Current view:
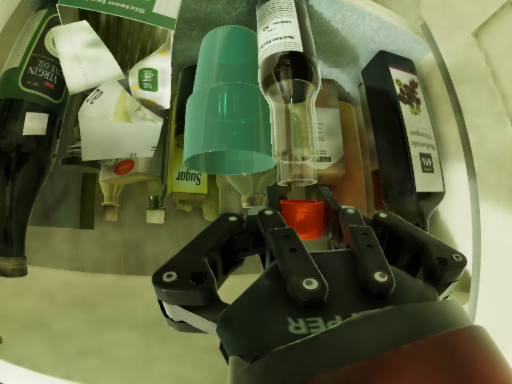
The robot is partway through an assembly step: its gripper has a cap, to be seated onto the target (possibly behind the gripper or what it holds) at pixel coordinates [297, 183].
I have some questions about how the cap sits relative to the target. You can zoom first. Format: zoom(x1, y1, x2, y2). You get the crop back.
zoom(250, 140, 350, 240)
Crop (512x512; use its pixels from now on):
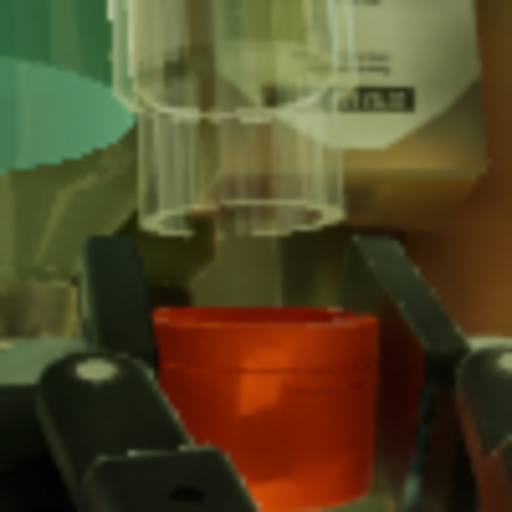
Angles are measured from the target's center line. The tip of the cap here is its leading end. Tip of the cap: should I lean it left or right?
Left.
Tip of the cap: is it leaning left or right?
Right.
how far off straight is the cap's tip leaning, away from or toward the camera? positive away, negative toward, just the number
-9.8°
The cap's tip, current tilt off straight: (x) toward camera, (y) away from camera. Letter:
x
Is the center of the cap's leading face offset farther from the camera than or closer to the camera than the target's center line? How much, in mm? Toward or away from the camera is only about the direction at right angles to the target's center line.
Hard to tell from this view: somewhere between 5.0 mm closer and 11.0 mm farther. I'd look again from closer, or from another side.
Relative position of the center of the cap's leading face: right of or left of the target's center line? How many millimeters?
1.0 mm right
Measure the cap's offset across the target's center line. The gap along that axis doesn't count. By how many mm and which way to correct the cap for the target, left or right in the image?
1.0 mm left
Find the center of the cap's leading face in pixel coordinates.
(254, 314)
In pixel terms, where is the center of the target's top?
(242, 220)
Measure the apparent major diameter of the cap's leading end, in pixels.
246
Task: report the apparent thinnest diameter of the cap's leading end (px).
18
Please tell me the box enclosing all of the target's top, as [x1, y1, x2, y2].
[140, 200, 343, 237]
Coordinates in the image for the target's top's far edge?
(243, 236)
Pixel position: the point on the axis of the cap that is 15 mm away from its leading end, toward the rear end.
(253, 430)
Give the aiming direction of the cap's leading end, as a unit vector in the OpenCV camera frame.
[0.00, -1.00, -0.04]
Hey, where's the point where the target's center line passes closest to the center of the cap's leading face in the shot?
(246, 312)
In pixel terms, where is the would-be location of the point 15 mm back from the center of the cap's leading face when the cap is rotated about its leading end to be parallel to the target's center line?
(259, 432)
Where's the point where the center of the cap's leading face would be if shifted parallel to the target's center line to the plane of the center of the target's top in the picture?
(250, 224)
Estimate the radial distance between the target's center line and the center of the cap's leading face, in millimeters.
3.5
